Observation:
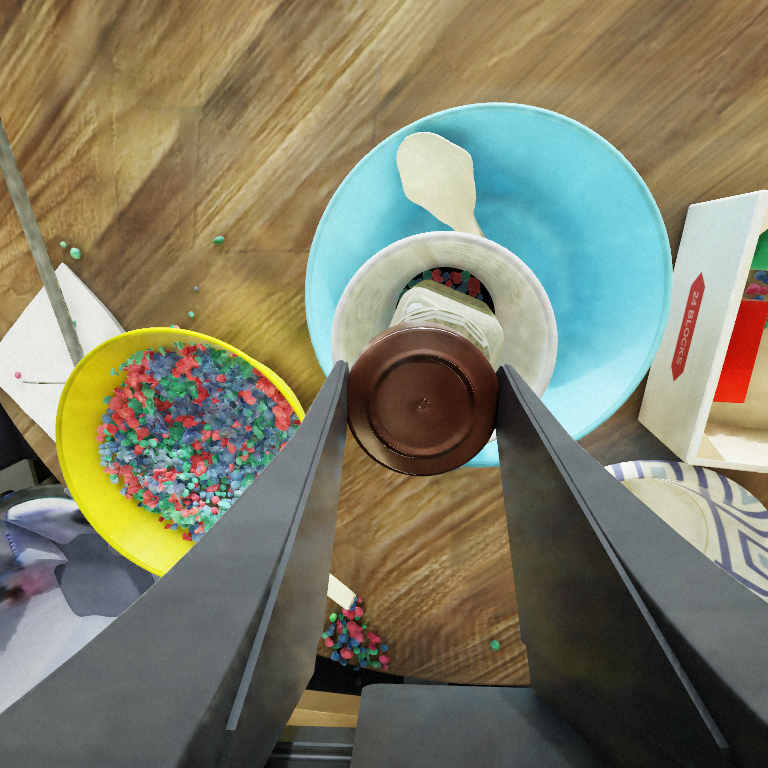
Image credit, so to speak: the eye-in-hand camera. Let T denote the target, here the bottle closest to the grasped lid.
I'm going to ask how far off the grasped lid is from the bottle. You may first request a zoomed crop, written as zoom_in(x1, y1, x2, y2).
zoom_in(320, 270, 540, 490)
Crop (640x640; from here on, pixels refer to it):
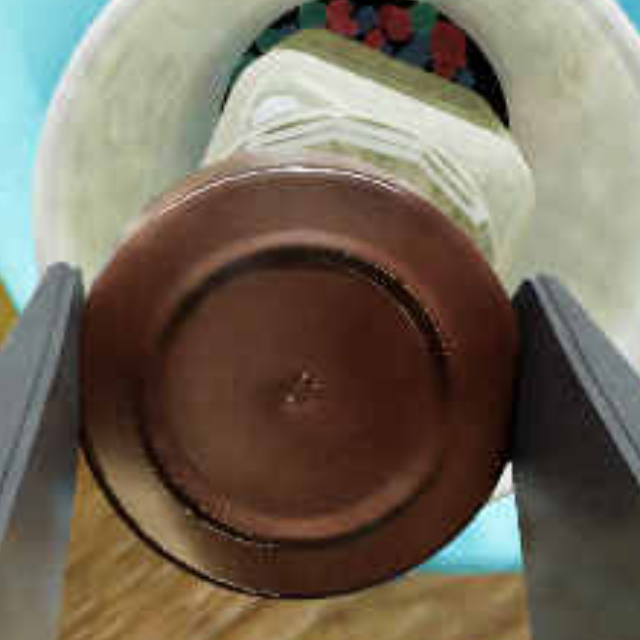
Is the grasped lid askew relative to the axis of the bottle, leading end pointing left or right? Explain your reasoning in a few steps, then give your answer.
Leading end at (289, 360)
10 mm back along its center line: (296, 388)
If it were straight, that would be at (281, 391)
The difference has a component of 13.5 px right
At about 10.22 px/mm, that's 13.5 / 10.22 = 1.3 mm
Its tail end leans asin(1.3 / 10) = 7° that way, so its leading end points left
Answer: left
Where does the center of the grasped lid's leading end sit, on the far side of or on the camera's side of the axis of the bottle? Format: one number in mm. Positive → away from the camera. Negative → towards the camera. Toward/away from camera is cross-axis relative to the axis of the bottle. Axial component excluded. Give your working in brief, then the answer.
Leading end at (289, 360), bottle at (329, 300)
Gap along the axis ≈ 11.7 mm
Pushed straight on, it lands at (297, 330)
Its miss has a component of 36.6 px away from the camera
Scale that way ≈ 8.47 px/mm
Offset = 36.6 / 8.47 = 4.3 mm
Answer: 4.3
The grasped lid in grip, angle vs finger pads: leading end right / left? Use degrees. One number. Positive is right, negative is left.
0
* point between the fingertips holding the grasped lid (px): (288, 286)
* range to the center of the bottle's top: 14.5 cm
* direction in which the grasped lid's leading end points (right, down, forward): [0.01, -0.25, 0.97]
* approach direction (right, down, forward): [0.15, -0.27, 0.95]
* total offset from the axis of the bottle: 5.2 mm
